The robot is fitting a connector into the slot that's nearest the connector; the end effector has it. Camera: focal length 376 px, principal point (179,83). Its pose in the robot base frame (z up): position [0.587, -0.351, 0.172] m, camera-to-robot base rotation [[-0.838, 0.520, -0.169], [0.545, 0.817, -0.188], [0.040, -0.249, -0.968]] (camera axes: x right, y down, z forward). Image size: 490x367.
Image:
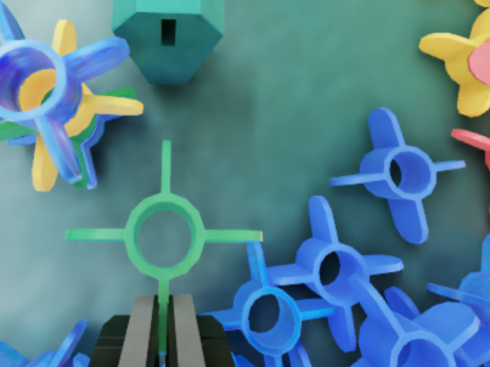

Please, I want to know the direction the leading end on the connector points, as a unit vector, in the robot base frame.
[-0.55, -0.82, -0.18]
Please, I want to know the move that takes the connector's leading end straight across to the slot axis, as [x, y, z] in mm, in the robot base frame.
[0.6, -0.4, 14.1]
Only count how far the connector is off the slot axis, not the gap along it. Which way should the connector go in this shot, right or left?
It should go left.
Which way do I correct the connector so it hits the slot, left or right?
left
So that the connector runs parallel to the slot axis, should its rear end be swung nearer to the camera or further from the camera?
Further
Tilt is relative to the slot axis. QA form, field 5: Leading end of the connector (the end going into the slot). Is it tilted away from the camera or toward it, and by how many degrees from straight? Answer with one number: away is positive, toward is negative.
10°
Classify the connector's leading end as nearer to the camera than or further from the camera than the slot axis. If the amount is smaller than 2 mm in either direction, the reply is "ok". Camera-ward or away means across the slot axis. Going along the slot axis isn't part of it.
Further
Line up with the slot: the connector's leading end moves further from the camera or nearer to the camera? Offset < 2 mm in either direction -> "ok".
Nearer
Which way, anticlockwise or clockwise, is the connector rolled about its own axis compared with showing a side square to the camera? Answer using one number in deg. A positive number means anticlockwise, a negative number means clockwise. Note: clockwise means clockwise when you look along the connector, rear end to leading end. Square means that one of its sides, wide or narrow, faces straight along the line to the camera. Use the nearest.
0
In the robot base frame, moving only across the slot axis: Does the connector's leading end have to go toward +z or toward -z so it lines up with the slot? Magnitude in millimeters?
14.1 mm +z
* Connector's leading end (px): (166,142)
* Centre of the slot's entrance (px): (168,33)
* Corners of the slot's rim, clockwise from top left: (159,19), (176,19), (174,46), (161,45)
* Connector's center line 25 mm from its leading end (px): (165,224)
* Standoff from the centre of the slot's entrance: 32.0 mm
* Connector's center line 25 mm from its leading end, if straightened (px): (164,224)
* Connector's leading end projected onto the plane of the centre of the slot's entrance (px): (169,49)
